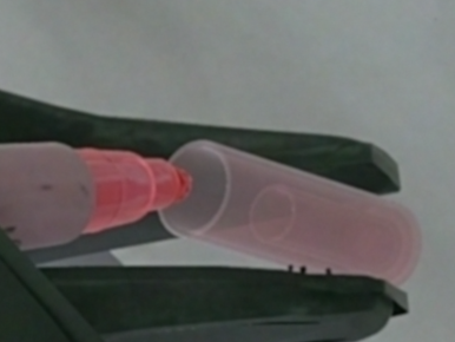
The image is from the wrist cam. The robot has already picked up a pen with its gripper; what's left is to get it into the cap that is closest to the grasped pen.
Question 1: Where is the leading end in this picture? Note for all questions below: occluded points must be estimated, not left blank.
(186, 183)

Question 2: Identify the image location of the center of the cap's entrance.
(193, 188)

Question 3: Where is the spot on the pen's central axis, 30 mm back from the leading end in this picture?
(35, 198)

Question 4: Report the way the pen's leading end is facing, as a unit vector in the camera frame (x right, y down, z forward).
[0.65, -0.08, 0.75]

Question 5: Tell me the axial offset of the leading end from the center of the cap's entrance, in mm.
3.8 mm

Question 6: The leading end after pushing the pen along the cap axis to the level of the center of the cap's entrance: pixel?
(206, 189)

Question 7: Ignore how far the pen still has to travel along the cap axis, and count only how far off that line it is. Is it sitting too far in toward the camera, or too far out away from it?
Too far in toward the camera

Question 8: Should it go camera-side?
No.

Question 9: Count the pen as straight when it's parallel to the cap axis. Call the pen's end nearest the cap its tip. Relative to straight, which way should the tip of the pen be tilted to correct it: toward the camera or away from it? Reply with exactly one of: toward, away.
toward

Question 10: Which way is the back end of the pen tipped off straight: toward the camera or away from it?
The back end is tipped toward the camera.

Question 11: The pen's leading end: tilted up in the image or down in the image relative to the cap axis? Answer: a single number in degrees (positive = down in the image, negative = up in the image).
-12

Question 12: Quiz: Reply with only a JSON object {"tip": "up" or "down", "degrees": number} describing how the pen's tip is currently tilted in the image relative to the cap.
{"tip": "up", "degrees": 12}
